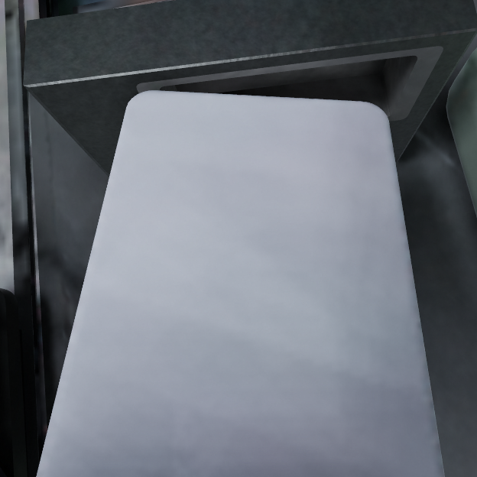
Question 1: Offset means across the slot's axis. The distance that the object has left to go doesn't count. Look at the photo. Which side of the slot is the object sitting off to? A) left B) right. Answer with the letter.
A
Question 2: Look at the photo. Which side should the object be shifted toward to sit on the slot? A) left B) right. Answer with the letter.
B
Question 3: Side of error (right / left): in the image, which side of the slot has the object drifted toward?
Left
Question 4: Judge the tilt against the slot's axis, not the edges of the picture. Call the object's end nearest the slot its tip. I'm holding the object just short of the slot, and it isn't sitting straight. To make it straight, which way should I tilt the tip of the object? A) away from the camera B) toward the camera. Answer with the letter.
B
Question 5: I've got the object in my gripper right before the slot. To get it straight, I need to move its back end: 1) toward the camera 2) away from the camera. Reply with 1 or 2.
2
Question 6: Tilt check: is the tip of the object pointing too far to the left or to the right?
right
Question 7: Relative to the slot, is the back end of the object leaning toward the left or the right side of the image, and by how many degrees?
Toward the left side, 5 degrees
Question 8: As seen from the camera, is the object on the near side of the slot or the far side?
near
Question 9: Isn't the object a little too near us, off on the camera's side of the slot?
Yes
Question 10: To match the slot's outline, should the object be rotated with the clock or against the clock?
against
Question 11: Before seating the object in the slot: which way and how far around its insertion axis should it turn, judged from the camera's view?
counterclockwise 6°
